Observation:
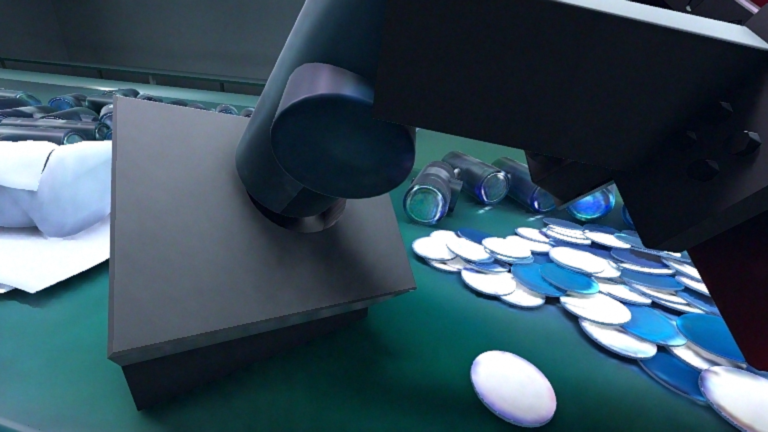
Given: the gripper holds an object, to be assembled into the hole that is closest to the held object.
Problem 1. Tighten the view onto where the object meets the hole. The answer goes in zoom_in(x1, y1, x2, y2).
zoom_in(130, 0, 440, 310)
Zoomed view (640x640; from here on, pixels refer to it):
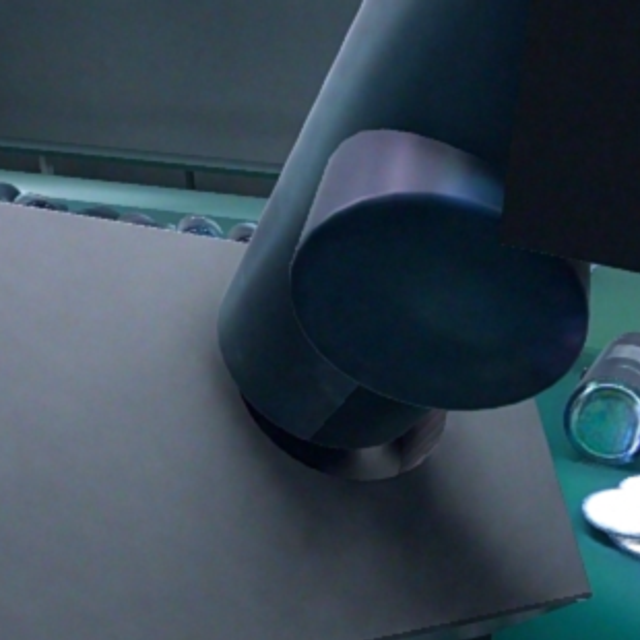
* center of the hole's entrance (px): (350, 379)
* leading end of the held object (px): (331, 353)
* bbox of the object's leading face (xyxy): [215, 262, 425, 451]
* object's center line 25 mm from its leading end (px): (381, 288)
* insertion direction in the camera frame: [-0.55, 0.41, 0.73]
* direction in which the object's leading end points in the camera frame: [-0.60, 0.39, 0.70]
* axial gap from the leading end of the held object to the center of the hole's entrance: 3.1 mm
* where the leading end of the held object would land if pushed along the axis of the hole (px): (326, 360)
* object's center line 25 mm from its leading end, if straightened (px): (374, 285)
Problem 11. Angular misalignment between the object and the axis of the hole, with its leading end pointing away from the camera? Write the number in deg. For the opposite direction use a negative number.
-1
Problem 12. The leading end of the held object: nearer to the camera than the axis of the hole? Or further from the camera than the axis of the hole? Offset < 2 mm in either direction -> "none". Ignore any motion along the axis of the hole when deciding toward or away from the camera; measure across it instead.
none
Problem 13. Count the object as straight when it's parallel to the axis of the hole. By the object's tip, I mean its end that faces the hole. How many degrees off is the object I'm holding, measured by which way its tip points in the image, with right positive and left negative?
-3°
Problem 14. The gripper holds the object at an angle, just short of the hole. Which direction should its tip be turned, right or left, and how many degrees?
Right, 3 degrees
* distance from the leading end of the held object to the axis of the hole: 6.7 mm
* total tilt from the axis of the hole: 3 degrees
